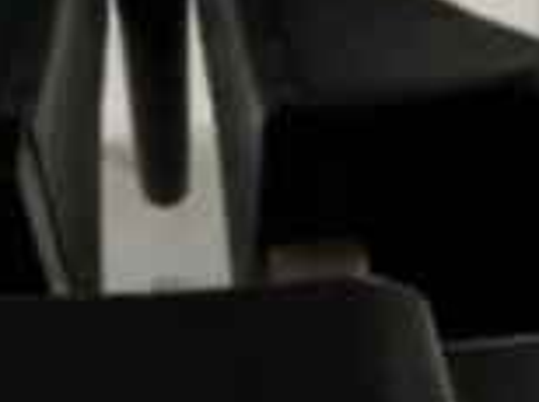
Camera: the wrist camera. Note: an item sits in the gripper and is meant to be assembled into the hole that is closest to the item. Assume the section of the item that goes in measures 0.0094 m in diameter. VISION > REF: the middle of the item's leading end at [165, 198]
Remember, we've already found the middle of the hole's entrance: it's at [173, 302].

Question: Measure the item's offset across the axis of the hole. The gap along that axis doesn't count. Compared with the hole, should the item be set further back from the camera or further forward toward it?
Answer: Further forward
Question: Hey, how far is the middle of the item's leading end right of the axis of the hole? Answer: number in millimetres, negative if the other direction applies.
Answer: -1
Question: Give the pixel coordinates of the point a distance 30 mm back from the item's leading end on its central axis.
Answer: [157, 81]
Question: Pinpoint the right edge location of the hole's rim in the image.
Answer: [207, 300]
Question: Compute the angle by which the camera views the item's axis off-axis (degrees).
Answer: 34°
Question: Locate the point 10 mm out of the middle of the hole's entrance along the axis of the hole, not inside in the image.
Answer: [172, 277]
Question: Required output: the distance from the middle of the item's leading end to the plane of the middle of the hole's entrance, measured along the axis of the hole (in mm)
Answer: 33 mm
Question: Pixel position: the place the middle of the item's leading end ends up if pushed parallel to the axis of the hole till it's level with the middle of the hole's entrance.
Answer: [170, 291]
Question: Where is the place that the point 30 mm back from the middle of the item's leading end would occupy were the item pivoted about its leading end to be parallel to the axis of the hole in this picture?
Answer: [160, 79]
